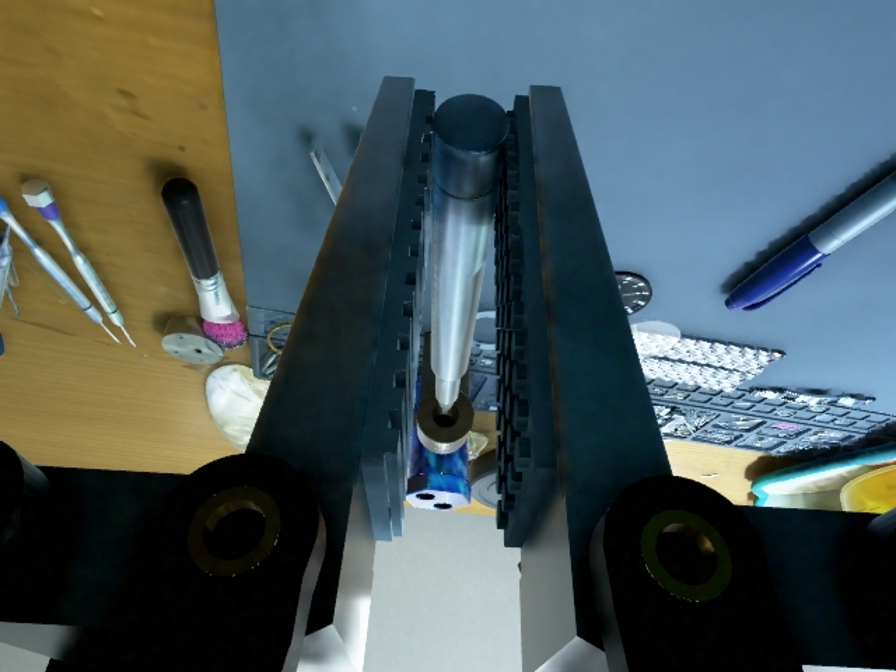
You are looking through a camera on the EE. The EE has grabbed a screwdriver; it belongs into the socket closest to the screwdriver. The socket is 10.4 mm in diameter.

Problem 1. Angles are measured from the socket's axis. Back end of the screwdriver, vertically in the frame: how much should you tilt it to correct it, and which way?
4°, down
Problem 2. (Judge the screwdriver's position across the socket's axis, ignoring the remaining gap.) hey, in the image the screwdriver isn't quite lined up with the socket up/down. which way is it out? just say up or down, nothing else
down
